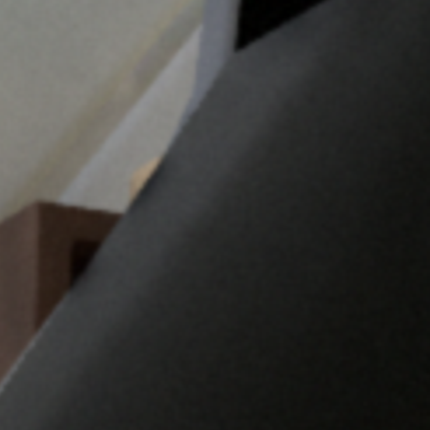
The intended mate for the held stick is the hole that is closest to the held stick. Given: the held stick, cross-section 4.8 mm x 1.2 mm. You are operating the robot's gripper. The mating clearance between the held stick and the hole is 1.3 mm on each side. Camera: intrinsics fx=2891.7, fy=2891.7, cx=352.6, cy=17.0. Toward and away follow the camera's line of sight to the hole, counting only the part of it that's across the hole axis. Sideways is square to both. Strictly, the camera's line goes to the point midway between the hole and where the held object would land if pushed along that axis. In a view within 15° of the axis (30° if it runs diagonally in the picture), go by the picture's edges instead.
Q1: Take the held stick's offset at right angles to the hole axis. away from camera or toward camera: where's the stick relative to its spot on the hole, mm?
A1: away from camera, 4.6 mm
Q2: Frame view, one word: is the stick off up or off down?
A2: up
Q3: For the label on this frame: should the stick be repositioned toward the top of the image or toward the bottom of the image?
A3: Bottom
